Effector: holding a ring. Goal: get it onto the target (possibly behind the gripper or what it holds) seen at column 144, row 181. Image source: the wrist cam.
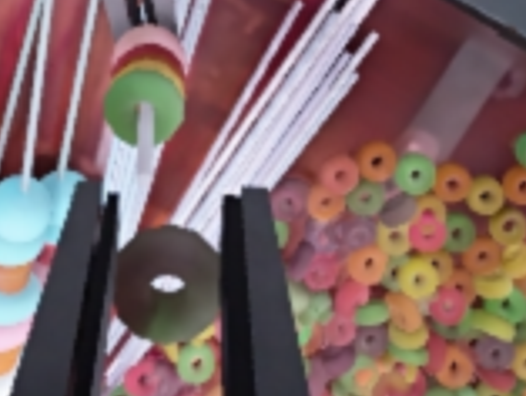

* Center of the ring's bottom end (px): (168, 268)
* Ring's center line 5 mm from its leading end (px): (167, 288)
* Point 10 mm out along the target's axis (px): (144, 209)
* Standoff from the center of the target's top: 22.6 mm
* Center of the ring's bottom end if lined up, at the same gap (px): (144, 251)
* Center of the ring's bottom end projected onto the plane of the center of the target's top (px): (165, 195)
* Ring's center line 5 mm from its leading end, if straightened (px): (169, 288)

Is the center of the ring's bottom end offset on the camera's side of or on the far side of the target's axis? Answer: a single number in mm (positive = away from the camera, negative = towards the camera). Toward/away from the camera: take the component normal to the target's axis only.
3.0

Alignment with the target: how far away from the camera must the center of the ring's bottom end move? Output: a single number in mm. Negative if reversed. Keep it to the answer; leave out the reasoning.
-3.0

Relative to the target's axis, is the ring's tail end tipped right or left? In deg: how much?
Left, 3 degrees
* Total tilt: 3 degrees
